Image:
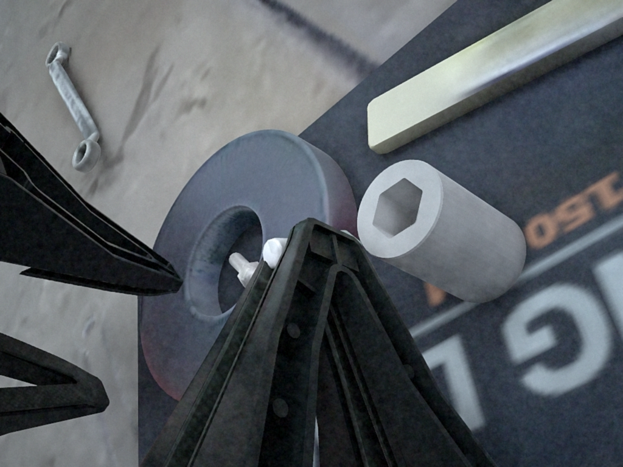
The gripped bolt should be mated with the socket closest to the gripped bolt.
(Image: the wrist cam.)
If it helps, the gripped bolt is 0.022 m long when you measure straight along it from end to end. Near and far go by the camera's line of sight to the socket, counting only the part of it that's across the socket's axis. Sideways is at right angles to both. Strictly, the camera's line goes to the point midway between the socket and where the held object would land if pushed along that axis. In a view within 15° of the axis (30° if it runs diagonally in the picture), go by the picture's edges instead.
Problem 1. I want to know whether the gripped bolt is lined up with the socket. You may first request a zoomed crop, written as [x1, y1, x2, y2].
[150, 130, 450, 430]
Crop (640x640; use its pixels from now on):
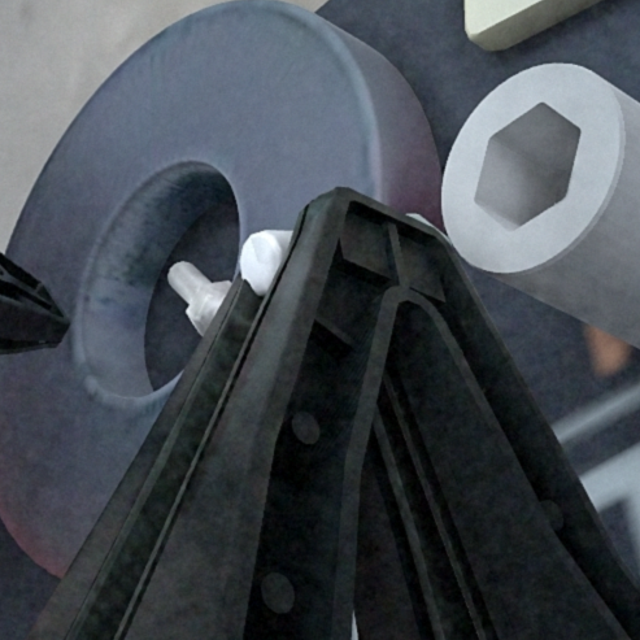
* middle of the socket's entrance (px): (526, 166)
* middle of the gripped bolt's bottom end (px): (424, 263)
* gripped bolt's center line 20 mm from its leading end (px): (270, 264)
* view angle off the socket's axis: 45°
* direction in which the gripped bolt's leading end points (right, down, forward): [0.73, 0.01, 0.68]
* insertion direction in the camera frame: [0.69, 0.33, 0.64]
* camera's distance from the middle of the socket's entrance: 16.3 cm
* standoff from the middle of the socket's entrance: 10.7 mm
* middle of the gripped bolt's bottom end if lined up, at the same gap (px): (461, 128)
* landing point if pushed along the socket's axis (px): (492, 296)

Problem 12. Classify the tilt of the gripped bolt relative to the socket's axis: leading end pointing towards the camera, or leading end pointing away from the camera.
away

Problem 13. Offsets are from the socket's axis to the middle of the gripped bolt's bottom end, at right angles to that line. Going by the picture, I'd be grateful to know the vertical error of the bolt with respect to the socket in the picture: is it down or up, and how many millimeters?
Down, 13.7 mm

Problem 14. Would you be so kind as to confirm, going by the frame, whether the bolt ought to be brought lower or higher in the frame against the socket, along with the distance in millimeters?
Higher, 13.7 mm
